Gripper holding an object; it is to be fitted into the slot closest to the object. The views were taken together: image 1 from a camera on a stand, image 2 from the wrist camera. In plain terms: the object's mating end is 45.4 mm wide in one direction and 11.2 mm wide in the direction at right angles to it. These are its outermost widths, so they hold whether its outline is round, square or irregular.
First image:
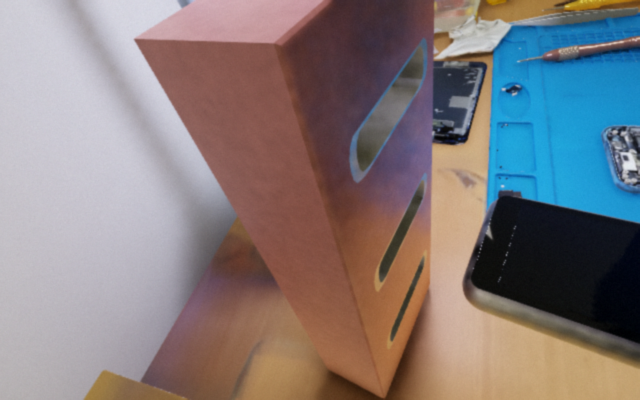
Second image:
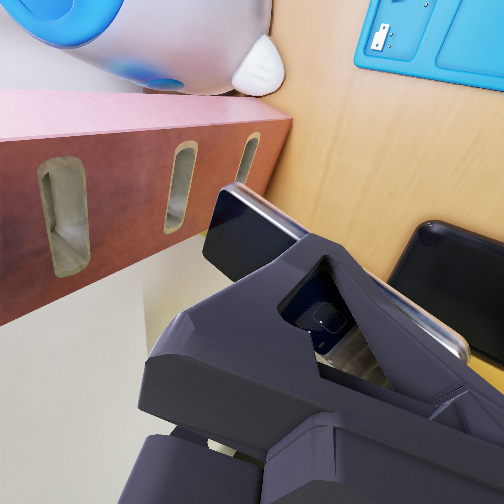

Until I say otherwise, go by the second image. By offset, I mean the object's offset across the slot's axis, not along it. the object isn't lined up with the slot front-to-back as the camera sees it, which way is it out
forward, toward the camera
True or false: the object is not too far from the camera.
True
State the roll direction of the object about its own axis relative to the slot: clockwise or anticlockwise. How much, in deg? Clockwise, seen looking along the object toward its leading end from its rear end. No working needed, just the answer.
clockwise, 0.2°
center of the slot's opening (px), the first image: [403, 228]
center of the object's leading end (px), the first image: [475, 242]
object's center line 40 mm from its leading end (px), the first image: [621, 284]
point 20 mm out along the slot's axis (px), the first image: [458, 243]
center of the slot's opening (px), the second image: [179, 191]
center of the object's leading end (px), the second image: [214, 217]
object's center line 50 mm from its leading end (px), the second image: [298, 282]
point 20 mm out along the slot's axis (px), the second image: [207, 212]
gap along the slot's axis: 0.0253 m
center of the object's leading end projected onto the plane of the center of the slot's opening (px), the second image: [177, 190]
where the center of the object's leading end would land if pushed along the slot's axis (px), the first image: [404, 223]
